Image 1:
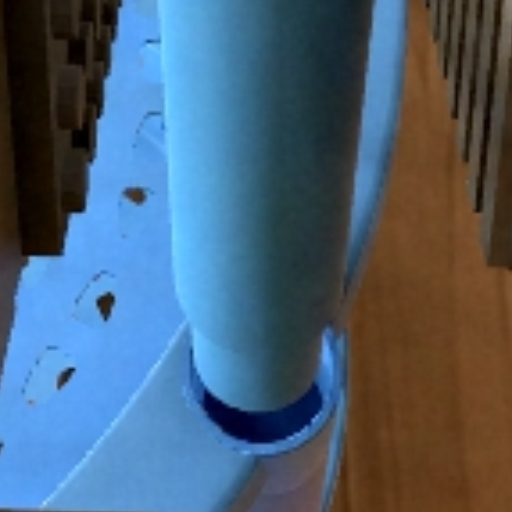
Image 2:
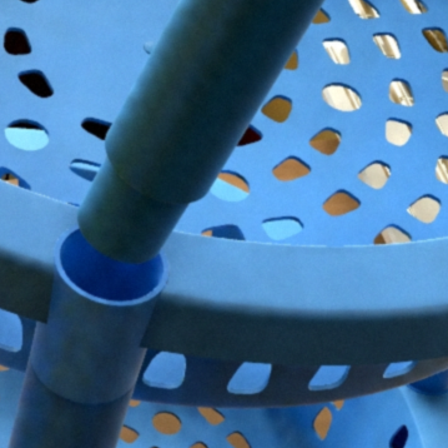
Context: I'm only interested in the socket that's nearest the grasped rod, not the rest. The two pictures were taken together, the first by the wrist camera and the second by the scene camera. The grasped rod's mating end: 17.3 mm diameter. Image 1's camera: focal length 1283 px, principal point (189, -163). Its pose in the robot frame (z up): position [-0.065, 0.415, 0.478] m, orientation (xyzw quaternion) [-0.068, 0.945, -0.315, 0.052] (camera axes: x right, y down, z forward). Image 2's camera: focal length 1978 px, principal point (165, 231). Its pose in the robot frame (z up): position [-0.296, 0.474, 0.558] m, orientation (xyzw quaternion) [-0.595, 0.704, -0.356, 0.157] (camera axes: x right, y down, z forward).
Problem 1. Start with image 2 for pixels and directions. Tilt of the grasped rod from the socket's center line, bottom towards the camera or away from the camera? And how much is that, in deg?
6° towards

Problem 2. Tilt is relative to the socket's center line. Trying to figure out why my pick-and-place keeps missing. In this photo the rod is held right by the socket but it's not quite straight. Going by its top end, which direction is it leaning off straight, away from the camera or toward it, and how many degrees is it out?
Away from the camera, 6°

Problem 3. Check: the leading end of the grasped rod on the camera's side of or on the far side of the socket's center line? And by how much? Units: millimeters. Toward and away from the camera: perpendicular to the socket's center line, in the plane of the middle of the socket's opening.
0 mm

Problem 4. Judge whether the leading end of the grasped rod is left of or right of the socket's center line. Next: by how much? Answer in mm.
0 mm

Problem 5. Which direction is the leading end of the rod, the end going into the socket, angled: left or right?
left

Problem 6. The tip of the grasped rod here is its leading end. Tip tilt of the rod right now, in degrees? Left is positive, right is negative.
+12°
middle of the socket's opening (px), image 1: (261, 367)
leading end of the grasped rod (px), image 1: (257, 351)
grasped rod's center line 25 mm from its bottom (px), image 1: (259, 246)
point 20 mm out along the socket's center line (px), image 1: (259, 323)
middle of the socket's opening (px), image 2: (111, 261)
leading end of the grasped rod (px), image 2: (118, 231)
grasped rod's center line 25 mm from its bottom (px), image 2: (173, 135)
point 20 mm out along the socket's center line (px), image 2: (131, 187)
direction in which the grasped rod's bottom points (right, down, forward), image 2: [-0.41, 0.68, 0.61]
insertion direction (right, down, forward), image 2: [-0.20, 0.69, 0.70]
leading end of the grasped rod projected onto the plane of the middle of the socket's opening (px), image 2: (110, 260)
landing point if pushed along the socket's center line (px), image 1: (257, 367)
